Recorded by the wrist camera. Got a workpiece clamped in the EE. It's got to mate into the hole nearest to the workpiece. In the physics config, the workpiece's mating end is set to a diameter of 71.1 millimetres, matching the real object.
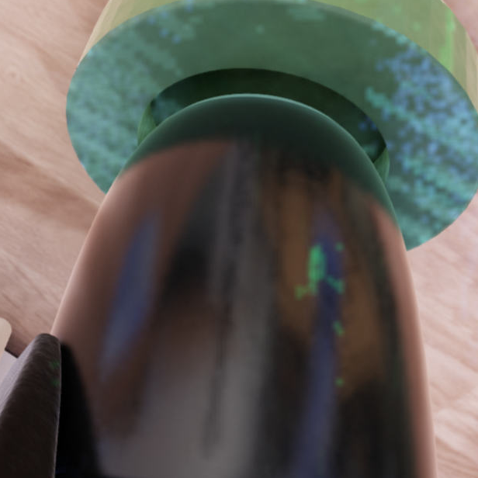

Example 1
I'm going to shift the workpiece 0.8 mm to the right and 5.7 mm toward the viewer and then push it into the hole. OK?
Not yet. That move goes the wrong way. Swing the workpiece's rear end 4.3 degrees to the left, pivoting on its leading end. Shift the workpiece 0.8 mm to the right and 5.7 mm away from the viewer. Then slide it straight in.
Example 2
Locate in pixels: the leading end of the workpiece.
(252,165)
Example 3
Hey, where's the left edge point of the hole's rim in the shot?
(137,136)
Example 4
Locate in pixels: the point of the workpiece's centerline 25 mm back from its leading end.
(244,238)
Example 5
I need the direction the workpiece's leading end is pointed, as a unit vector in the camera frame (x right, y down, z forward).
[0.22, -0.78, 0.59]
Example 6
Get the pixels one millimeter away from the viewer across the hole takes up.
2.2
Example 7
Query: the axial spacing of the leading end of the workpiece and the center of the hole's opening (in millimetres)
6.8
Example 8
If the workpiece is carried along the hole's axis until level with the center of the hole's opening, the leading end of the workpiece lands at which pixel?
(256,147)
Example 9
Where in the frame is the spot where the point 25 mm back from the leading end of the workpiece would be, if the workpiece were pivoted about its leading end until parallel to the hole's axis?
(236,237)
